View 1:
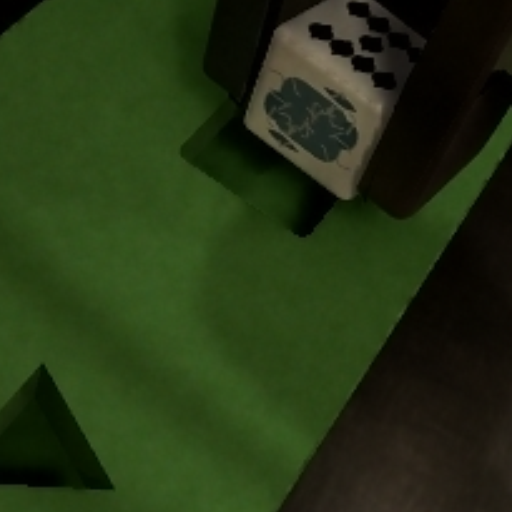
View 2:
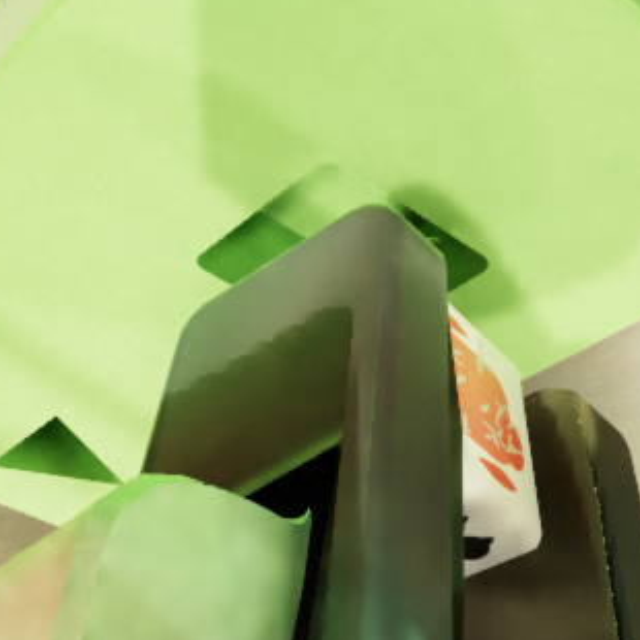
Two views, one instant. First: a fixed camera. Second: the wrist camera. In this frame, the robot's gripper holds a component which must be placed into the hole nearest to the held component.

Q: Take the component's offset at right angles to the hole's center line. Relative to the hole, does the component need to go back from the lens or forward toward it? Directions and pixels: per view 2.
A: Forward toward the lens, 2 mm.
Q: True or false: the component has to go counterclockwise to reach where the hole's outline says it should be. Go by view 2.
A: True.
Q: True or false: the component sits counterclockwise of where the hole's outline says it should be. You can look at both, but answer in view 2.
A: False.
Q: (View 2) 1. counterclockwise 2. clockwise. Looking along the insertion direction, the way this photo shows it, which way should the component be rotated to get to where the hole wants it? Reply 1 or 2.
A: 1
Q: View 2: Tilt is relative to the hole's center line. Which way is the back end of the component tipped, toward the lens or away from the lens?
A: Toward the lens
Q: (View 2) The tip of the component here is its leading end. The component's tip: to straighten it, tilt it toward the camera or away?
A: Toward, by 9.1°.
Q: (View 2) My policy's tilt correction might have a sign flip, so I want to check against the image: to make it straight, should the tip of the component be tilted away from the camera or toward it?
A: The tip should be tilted toward the camera.
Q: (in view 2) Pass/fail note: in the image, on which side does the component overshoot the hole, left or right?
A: Right
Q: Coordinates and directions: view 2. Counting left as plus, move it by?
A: 4 mm
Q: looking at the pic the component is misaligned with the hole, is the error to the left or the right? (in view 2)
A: to the right
